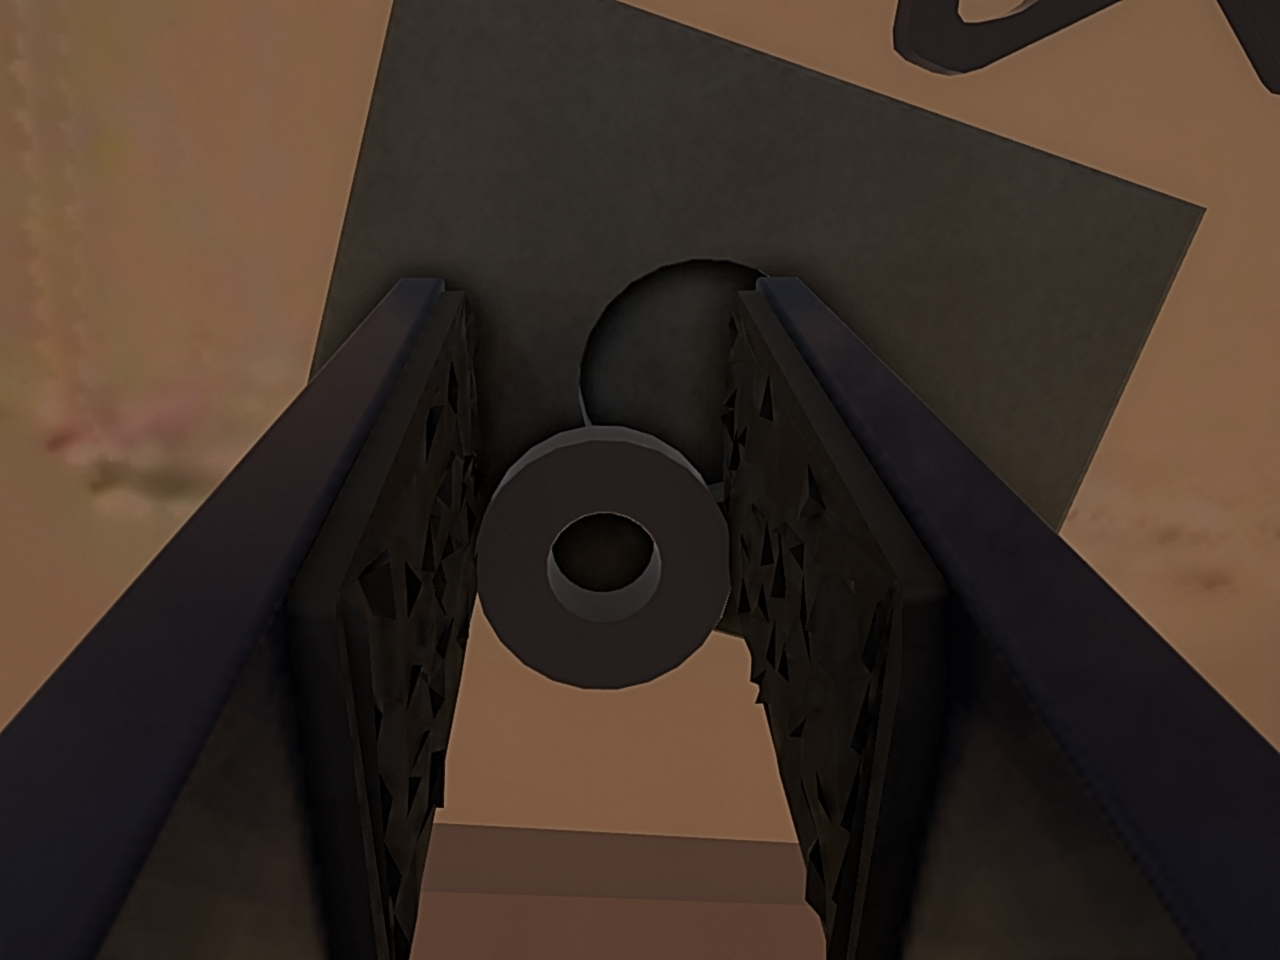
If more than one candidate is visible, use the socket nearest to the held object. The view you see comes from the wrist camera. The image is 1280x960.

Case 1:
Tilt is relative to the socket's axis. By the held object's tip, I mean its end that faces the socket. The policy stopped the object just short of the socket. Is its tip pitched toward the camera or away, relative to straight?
Its tip is pitched away from the camera.
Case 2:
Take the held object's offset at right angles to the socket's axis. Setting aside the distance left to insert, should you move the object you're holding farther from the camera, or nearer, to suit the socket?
Nearer
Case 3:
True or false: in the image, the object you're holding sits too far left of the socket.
True
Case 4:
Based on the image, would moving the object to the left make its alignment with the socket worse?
Yes
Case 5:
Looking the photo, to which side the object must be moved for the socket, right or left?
Right
